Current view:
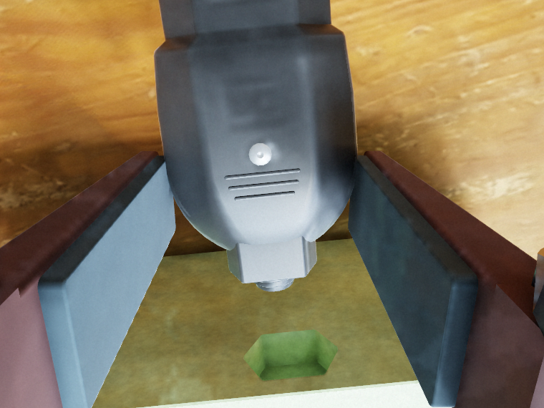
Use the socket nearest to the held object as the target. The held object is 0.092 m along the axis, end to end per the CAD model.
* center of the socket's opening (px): (290, 353)
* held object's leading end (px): (274, 282)
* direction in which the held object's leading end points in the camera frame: [0.10, 0.94, 0.31]
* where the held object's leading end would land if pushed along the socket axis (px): (282, 358)
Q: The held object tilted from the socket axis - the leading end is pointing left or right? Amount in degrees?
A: 0 degrees
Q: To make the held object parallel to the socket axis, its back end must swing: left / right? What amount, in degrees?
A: 0 degrees
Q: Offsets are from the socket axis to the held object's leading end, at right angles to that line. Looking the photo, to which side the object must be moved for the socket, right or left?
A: Right
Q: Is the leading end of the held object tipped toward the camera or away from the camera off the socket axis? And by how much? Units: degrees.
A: 0 degrees
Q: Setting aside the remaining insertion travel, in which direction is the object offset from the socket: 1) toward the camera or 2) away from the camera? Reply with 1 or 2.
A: 1
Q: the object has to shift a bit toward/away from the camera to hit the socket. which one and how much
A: away, 2 mm
